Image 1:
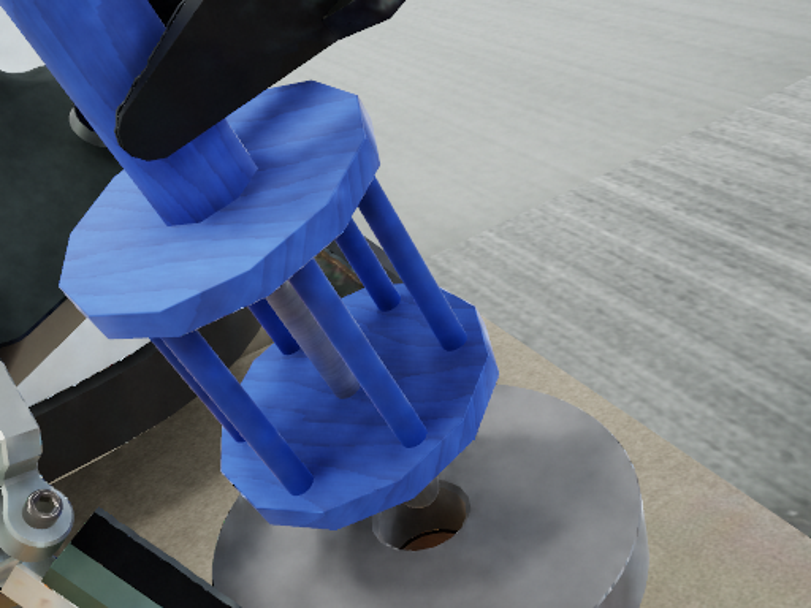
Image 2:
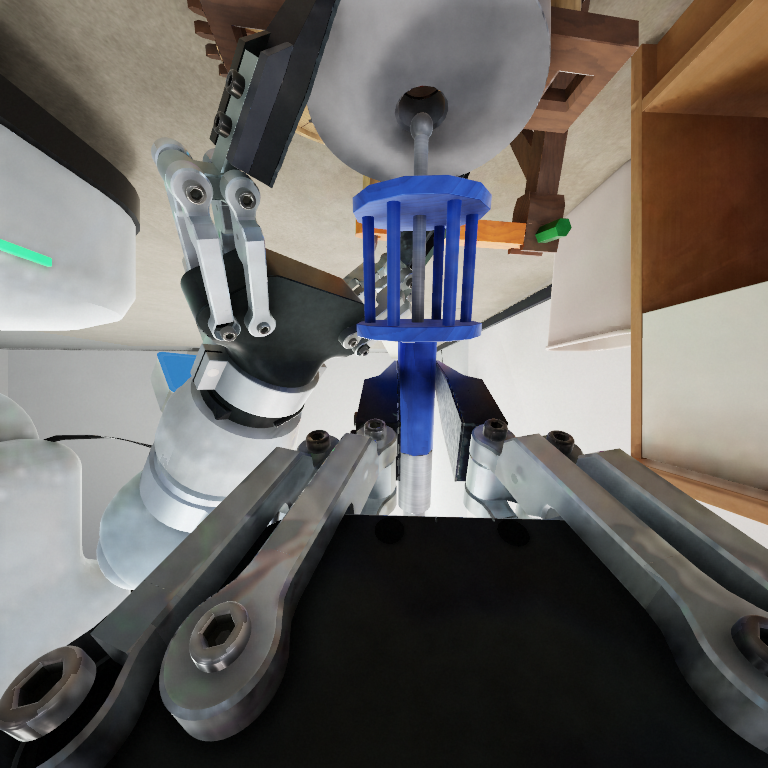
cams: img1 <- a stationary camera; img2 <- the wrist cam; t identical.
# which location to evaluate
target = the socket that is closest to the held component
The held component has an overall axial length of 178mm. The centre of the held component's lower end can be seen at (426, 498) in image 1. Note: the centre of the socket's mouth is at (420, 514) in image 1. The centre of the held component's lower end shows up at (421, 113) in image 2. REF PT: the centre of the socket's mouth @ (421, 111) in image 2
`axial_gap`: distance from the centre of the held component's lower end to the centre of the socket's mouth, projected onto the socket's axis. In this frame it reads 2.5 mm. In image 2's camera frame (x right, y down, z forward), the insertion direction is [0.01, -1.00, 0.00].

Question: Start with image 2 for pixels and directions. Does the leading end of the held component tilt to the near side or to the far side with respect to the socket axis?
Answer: near side
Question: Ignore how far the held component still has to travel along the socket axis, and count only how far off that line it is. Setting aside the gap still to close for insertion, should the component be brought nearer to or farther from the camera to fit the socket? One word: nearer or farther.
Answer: farther
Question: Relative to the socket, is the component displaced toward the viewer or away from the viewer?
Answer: Toward the viewer
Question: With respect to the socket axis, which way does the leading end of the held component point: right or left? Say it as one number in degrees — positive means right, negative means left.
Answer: 1
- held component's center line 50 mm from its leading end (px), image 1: (295, 313)
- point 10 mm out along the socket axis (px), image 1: (409, 473)
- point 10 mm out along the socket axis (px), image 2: (421, 139)
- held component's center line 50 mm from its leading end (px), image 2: (418, 267)
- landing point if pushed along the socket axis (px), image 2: (421, 106)
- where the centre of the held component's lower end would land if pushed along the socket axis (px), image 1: (429, 509)
